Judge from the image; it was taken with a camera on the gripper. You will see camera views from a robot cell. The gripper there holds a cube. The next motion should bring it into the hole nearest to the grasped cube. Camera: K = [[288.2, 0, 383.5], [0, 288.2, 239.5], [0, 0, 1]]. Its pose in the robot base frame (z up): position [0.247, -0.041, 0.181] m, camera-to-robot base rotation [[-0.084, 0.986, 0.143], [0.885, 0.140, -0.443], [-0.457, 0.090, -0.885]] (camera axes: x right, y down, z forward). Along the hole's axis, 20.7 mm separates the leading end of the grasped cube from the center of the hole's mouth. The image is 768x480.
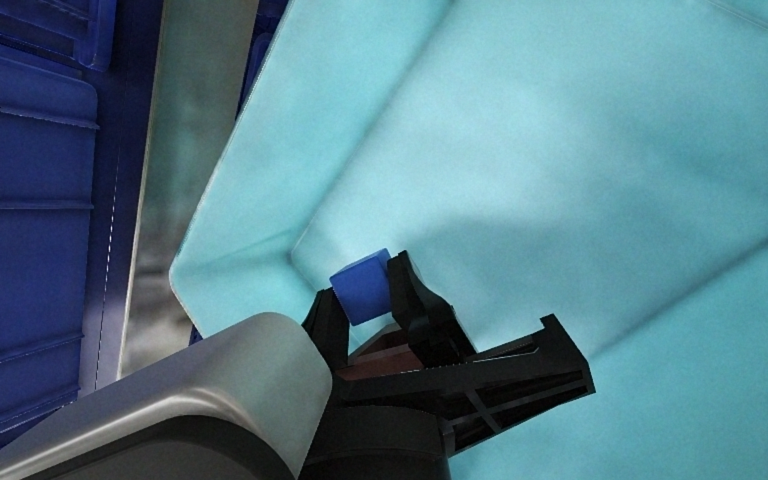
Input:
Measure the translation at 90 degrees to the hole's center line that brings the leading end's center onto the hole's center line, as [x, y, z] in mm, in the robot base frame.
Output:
[0.0, -0.1, 0.0]

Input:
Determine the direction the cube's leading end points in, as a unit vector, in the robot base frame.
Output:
[0.86, 0.49, -0.15]

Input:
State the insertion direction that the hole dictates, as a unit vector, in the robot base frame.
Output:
[0.86, 0.51, 0.00]

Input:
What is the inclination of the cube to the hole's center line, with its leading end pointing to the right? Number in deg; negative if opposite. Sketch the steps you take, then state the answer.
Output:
Leading end at (381, 308)
30 mm back along its center line: (361, 266)
If it were straight, that would be at (364, 265)
The difference has a component of 3.5 px to the left
At about 1.53 px/mm, that's 3.5 / 1.53 = 2.3 mm
Its tail end leans asin(2.3 / 30) = 4° that way, so its leading end points to the right
So: 4

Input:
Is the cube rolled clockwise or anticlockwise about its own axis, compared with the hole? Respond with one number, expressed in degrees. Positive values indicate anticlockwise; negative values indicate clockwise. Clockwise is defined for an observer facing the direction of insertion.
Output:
13

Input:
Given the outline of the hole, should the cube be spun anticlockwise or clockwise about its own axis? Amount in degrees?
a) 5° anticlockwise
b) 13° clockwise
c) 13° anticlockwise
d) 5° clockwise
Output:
b

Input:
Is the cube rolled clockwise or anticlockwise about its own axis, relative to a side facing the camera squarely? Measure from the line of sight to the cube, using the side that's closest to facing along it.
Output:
clockwise

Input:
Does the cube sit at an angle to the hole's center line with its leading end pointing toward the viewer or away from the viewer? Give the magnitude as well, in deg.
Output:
away, 8°

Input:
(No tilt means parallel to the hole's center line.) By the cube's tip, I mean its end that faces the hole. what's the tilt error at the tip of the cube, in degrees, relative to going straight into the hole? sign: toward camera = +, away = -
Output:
-8°

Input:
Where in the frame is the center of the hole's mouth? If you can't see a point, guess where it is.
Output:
(393, 338)

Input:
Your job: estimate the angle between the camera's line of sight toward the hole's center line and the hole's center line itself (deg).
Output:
78°

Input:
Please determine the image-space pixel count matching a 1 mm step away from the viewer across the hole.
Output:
0.3

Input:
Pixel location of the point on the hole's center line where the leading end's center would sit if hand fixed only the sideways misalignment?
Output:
(381, 308)

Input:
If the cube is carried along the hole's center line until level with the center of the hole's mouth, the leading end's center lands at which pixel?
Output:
(393, 338)
